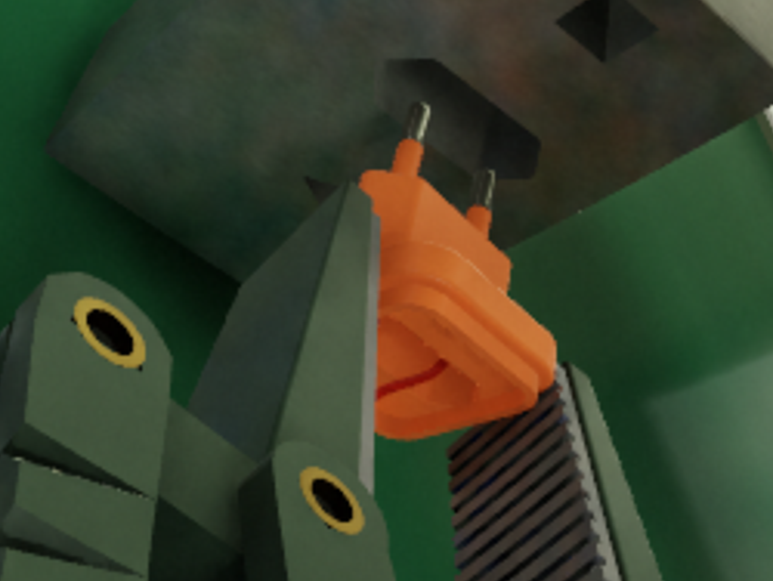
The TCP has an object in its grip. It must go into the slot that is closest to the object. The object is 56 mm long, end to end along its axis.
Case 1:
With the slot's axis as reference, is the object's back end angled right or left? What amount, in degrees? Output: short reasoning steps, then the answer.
Leading end at (453, 141)
50 mm back along its center line: (399, 402)
If it were straight, that would be at (394, 406)
The difference has a component of 3.7 px right
At about 7.4 px/mm, that's 3.7 / 7.4 = 0.5 mm
Its back end leans asin(0.5 / 50) = 1° that way, so its leading end points left
Answer: 1 degree right

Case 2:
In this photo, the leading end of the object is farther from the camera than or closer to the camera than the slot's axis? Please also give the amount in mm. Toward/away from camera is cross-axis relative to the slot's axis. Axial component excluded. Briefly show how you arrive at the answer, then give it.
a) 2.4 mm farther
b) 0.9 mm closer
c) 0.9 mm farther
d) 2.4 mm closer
Leading end at (453, 141), slot at (457, 122)
Gap along the axis ≈ 2.1 mm
Pushed straight in, it lands at (455, 132)
Its miss has a component of 9.9 px farther from the camera
Scale that way ≈ 4.11 px/mm
Offset = 9.9 / 4.11 = 2.4 mm
Answer: a

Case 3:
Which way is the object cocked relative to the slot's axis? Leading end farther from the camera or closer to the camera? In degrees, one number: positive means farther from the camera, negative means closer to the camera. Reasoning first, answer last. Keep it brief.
Leading end at (453, 141)
50 mm back along its center line: (399, 402)
If it were straight, that would be at (394, 406)
The difference has a component of 4.4 px closer to the camera
At about 3.41 px/mm, that's 4.4 / 3.41 = 1.3 mm
Its back end leans asin(1.3 / 50) = 1° that way, so its leading end points farther from the camera
Answer: +1

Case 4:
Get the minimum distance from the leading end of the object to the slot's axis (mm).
2.4
